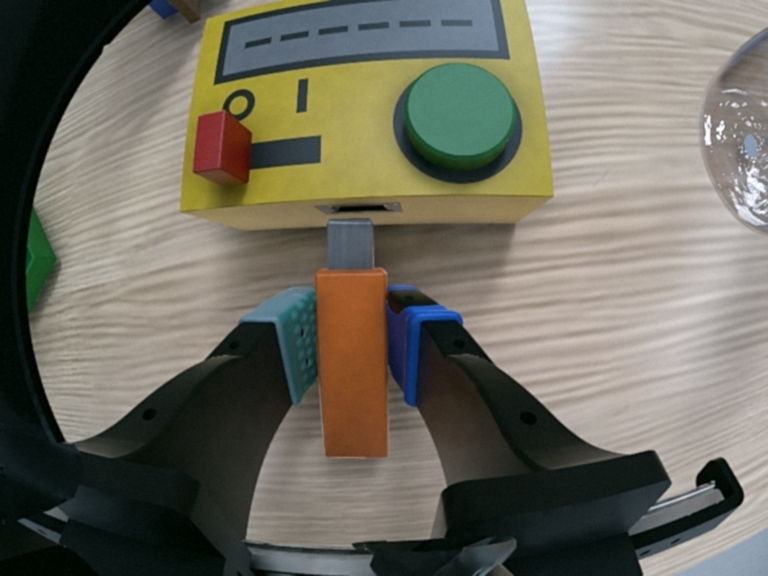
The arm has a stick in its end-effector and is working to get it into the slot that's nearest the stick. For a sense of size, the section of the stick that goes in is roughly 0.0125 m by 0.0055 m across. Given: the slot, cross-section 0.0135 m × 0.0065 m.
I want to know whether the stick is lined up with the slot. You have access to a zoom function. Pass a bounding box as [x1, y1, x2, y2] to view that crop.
[240, 150, 470, 380]
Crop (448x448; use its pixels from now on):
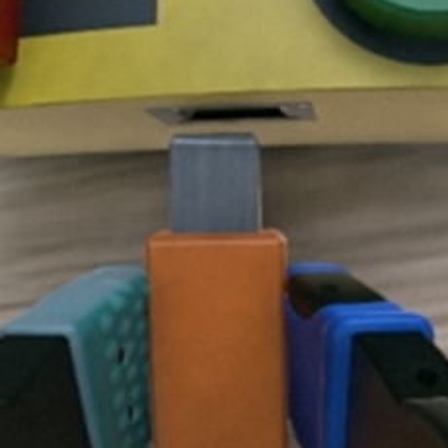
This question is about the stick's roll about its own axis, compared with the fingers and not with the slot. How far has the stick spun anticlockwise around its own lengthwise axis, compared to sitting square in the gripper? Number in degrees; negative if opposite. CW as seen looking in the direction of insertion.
2
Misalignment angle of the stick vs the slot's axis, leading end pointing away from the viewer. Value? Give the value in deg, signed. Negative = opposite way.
-7
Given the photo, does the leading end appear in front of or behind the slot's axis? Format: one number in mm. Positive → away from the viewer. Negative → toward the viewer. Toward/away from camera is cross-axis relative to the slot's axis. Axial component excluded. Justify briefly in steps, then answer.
Leading end at [214, 133], slot at [233, 114]
Gap along the axis ≈ 3.6 mm
Pushed straight in, it lands at [214, 109]
Its miss has a component of 5.1 px toward the viewer
Scale that way ≈ 1.34 px/mm
Offset = 5.1 / 1.34 = 3.8 mm
Answer: -3.8
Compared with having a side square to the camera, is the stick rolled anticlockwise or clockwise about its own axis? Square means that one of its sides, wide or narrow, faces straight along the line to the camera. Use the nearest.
Anticlockwise
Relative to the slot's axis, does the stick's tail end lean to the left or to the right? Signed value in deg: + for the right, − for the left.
1
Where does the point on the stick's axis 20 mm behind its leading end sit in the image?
[217, 273]
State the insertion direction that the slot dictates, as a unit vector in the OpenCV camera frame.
[-0.01, -1.00, -0.01]
